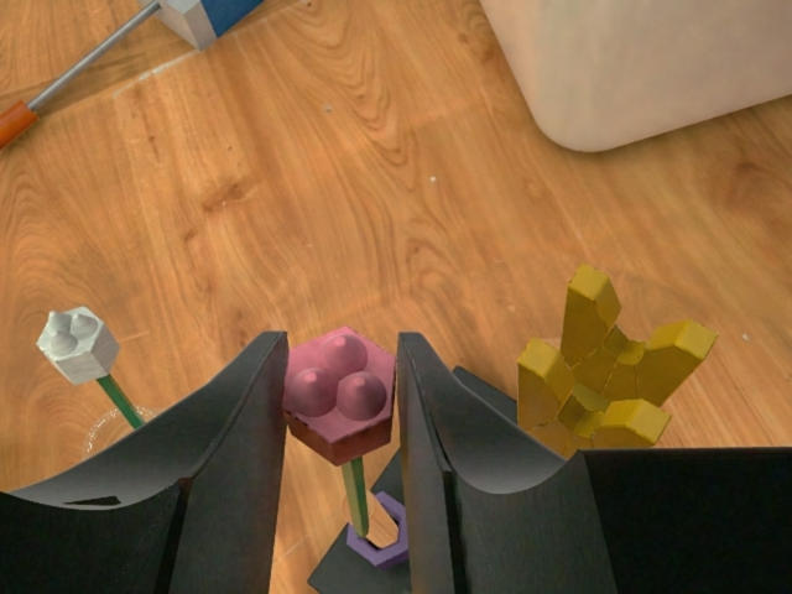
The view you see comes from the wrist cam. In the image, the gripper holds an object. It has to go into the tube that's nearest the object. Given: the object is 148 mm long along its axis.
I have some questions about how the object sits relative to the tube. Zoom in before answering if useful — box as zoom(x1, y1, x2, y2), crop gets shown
zoom(290, 454, 430, 594)
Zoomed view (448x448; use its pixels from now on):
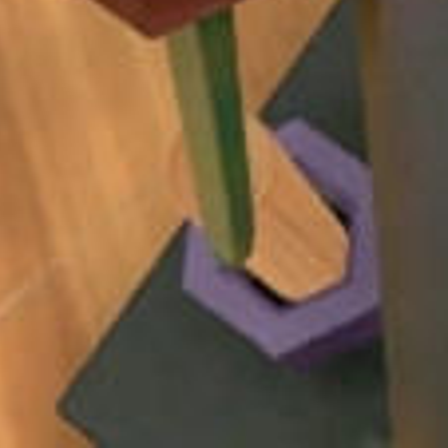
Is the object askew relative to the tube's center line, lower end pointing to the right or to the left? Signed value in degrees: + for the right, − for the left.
-7.1
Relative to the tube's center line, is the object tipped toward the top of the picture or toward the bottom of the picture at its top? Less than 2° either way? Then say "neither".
Up
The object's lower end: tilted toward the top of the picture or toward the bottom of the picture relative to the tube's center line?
Down
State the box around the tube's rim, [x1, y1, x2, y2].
[172, 116, 268, 215]
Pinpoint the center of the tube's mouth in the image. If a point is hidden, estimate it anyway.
(220, 165)
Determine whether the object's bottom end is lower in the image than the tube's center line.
Yes
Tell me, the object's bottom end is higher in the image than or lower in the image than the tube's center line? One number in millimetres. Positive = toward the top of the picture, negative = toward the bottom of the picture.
-8.9
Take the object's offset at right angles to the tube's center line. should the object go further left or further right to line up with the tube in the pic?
further left
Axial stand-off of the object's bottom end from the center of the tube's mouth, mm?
Hard to tell when looking along the axis: probably 0 to 13 mm. A side view would help.
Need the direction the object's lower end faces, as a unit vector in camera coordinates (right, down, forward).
[-0.01, 0.46, 0.89]
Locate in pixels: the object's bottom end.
(232, 247)
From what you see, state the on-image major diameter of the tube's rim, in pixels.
101 px
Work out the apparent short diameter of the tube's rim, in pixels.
95 px
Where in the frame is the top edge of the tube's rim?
(221, 115)
